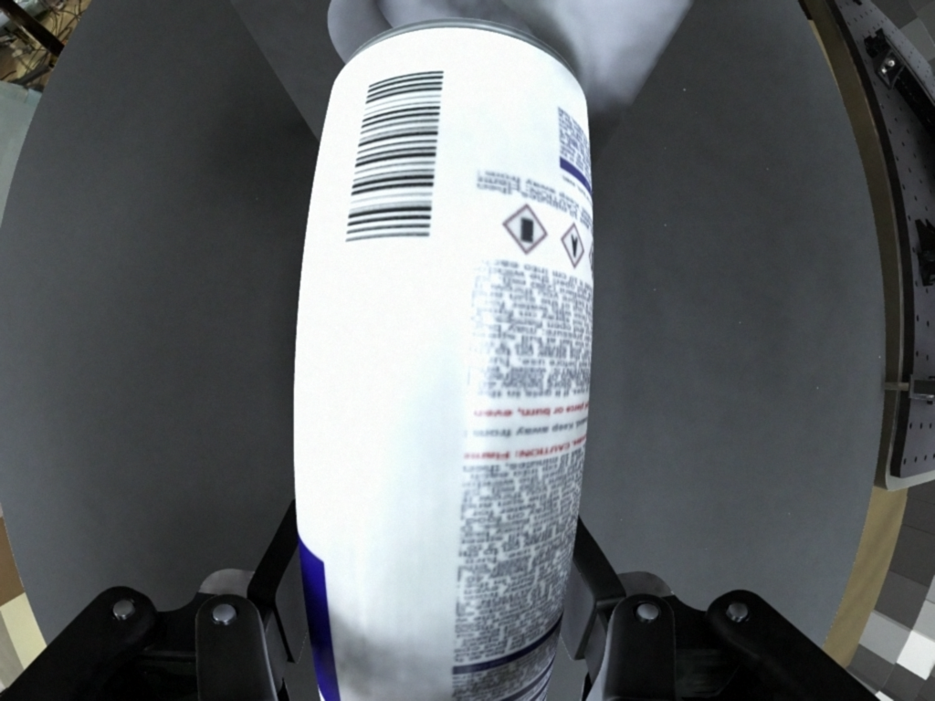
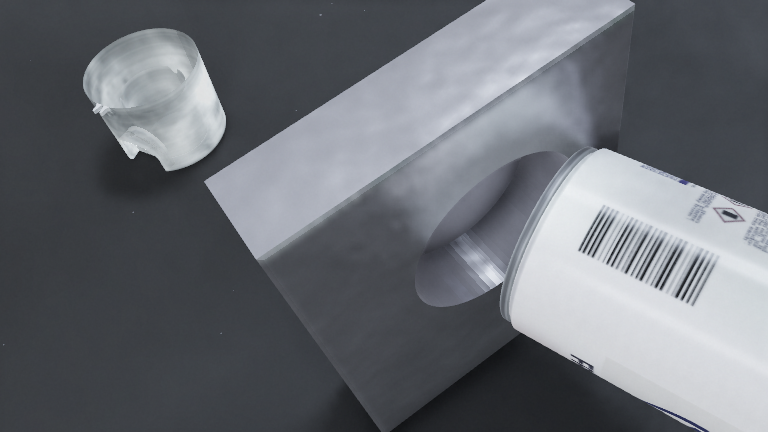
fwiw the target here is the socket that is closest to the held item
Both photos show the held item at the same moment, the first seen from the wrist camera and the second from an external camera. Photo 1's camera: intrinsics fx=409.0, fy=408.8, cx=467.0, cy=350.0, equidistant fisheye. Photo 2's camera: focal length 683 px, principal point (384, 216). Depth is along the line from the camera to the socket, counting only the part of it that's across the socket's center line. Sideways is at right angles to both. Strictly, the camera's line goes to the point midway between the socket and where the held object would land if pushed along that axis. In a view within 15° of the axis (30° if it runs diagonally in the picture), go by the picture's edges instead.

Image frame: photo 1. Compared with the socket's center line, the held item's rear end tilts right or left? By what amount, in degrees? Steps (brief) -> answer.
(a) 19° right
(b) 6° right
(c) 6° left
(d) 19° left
Leading end at (459, 99)
50 mm back along its center line: (446, 300)
If it were straight, that would be at (367, 282)
The difference has a component of 76.2 px right
At about 4.7 px/mm, that's 76.2 / 4.7 = 16.2 mm
Its rear end leans asin(16.2 / 50) = 19° that way, so its leading end points left
Answer: a
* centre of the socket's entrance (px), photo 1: (432, 60)
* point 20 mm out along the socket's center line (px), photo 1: (397, 116)
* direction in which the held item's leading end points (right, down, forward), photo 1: [0.05, -1.00, 0.02]
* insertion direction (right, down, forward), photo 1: [0.38, -0.92, 0.05]
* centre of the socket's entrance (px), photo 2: (497, 233)
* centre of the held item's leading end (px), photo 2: (548, 234)
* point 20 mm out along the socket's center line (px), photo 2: (541, 278)
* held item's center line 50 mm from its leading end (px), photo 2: (714, 314)
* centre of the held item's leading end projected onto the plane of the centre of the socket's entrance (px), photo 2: (526, 213)
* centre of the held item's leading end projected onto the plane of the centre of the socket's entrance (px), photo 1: (474, 73)
